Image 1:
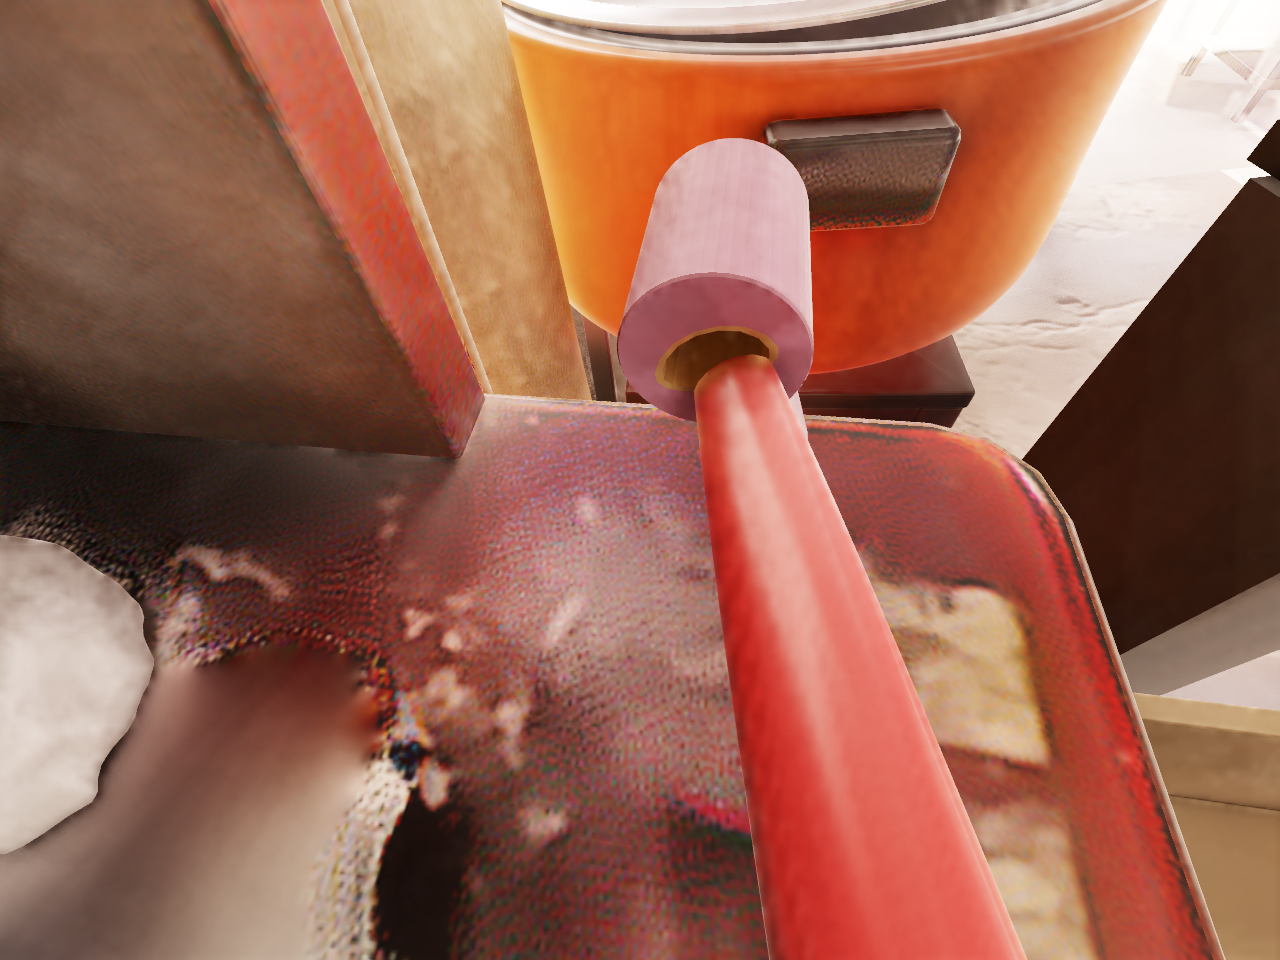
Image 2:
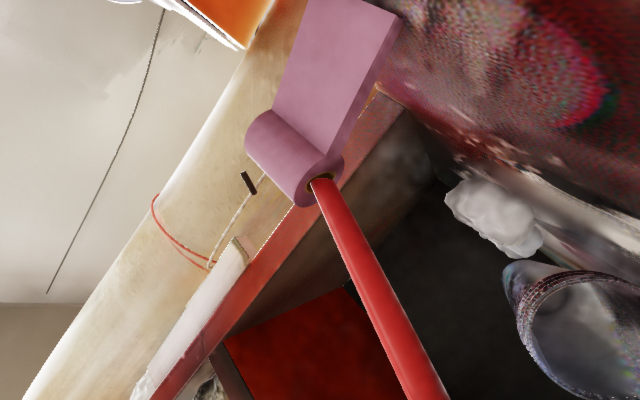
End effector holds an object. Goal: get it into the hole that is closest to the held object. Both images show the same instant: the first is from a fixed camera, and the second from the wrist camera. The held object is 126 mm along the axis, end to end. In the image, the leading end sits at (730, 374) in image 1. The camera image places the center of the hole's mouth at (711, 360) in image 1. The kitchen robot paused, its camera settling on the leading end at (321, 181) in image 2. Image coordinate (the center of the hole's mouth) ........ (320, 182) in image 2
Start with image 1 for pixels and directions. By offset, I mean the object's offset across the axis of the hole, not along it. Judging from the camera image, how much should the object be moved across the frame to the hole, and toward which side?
3.5 mm toward the left

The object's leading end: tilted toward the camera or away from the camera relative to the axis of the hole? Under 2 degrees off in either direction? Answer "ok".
away

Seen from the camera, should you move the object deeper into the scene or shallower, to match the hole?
Shallower

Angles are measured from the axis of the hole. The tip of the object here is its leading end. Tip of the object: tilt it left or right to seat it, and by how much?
Right by 9°

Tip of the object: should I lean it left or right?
Right.
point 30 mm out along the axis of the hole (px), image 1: (695, 504)
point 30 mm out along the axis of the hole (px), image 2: (363, 222)
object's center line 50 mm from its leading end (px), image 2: (369, 277)
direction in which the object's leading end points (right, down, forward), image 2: [-0.38, -0.79, 0.48]
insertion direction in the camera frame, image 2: [-0.65, -0.63, 0.42]
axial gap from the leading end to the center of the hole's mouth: 1.9 mm
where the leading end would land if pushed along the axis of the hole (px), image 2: (318, 179)
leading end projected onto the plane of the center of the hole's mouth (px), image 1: (731, 366)

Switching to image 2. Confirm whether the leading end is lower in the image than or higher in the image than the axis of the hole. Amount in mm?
higher, 0.5 mm

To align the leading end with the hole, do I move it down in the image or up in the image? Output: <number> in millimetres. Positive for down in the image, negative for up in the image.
+0.5
